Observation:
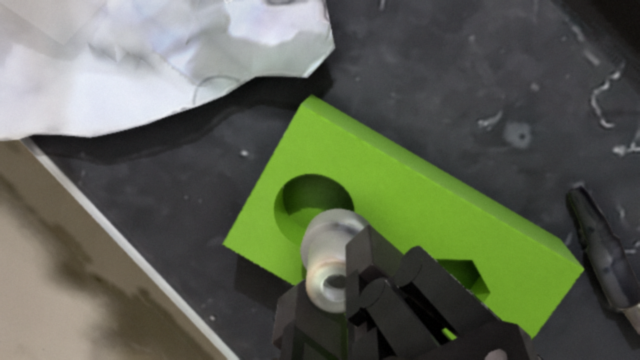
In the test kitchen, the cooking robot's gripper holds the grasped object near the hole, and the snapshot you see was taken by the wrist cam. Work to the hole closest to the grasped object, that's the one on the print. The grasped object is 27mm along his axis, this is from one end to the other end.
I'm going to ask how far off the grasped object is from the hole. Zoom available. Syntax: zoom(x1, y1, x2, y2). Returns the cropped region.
zoom(220, 110, 470, 360)
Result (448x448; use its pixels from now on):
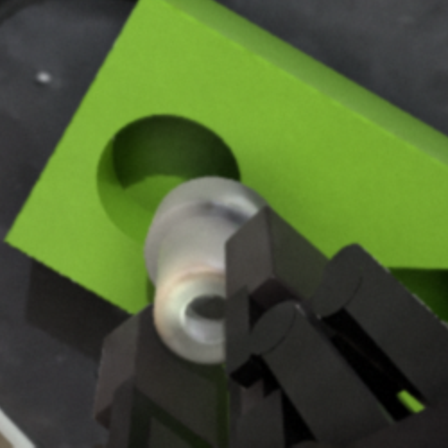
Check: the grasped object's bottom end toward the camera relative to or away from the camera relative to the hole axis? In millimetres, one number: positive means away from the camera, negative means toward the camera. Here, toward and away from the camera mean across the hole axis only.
4.8
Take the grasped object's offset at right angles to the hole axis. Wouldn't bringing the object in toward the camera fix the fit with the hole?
Yes
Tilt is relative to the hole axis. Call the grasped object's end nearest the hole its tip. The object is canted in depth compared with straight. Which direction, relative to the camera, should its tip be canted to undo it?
Away from the camera
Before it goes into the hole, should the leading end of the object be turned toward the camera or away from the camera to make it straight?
away
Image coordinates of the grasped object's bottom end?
(217, 235)
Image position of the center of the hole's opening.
(168, 183)
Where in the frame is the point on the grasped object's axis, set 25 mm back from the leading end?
(191, 314)
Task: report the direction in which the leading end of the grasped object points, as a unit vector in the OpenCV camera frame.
[0.17, -0.35, 0.92]
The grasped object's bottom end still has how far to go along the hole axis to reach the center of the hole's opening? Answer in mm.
2.8 mm
